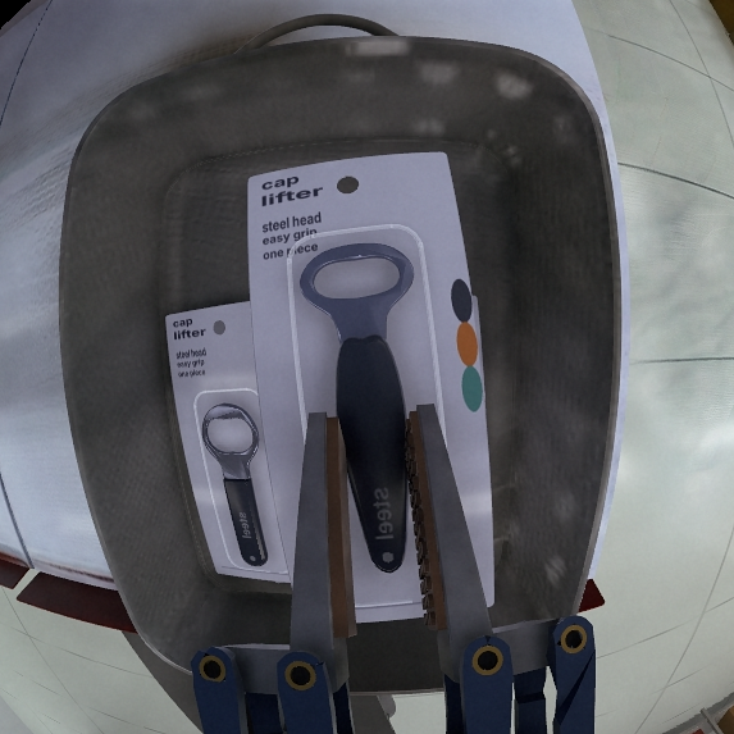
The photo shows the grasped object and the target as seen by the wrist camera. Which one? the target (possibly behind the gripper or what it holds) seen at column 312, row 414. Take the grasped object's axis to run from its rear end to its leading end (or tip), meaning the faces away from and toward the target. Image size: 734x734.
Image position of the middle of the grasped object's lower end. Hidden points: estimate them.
(369, 390)
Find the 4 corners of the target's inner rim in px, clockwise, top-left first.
(87, 111), (580, 68), (551, 670), (159, 666)
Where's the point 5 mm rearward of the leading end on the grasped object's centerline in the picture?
(368, 390)
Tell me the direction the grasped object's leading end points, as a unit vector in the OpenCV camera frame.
[-0.01, -0.06, 1.00]
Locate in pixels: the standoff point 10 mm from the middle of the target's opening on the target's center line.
(306, 420)
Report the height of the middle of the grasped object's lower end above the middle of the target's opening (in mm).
14
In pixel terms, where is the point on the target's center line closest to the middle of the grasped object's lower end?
(304, 423)
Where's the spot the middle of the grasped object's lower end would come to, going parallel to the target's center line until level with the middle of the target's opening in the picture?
(370, 384)
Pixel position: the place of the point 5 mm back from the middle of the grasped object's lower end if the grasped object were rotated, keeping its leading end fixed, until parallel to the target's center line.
(368, 392)
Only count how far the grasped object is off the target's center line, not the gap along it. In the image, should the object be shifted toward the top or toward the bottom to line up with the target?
Toward the bottom
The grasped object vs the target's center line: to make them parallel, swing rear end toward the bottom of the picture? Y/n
yes
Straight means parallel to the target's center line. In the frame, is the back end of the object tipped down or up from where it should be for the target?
up
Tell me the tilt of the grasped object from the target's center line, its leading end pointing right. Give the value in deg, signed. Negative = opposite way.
1
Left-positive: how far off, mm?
-20 mm
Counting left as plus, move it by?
20 mm
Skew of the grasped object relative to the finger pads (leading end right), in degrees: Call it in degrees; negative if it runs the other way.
2
